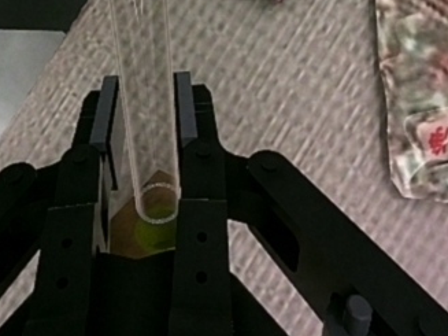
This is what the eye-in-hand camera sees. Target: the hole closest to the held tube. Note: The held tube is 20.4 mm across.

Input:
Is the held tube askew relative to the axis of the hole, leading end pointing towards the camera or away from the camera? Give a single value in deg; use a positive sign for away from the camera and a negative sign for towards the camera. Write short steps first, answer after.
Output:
Leading end at [158, 203]
50 mm back along its center line: [149, 115]
If it were straight, that would be at [148, 109]
The difference has a component of 5.8 px towards the camera
At about 1.56 px/mm, that's 5.8 / 1.56 = 3.7 mm
Its tail end leans asin(3.7 / 50) = 4° that way, so its leading end points away from the camera
Final answer: 4
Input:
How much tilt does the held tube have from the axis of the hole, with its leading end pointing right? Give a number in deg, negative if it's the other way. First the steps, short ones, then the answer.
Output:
Leading end at [158, 203]
50 mm back along its center line: [149, 115]
If it were straight, that would be at [148, 109]
The difference has a component of 0.5 px right
At about 2.55 px/mm, that's 0.5 / 2.55 = 0.2 mm
Its tail end leans asin(0.2 / 50) = 0° that way
Final answer: 0
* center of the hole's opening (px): [163, 228]
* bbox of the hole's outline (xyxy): [140, 209, 186, 249]
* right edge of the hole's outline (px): [186, 225]
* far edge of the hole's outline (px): [161, 209]
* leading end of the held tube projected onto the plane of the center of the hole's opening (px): [162, 232]
